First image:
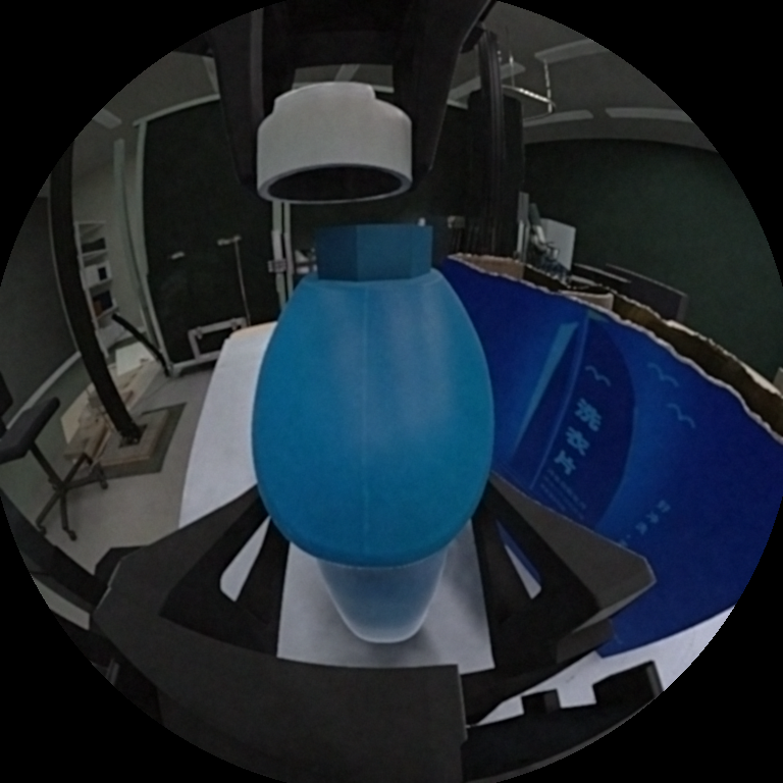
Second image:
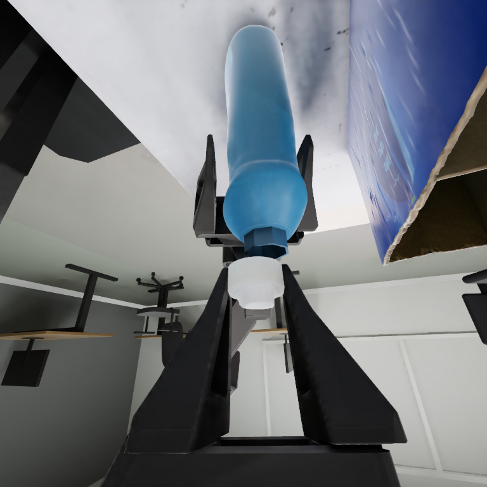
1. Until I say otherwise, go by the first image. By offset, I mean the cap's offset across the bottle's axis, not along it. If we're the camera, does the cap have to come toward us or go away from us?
away from us
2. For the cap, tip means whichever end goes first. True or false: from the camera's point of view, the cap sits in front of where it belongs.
True
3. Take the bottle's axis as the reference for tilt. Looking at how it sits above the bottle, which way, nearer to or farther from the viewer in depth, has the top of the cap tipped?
Away from the viewer
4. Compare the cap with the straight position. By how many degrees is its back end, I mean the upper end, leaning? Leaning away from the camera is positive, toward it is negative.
+6°
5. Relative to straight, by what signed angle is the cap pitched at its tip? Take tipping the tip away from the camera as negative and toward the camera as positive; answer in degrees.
+6°
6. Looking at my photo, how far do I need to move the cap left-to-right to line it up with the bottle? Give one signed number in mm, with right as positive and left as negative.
+7 mm
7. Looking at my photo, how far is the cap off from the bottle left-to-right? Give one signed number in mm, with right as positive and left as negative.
-7 mm
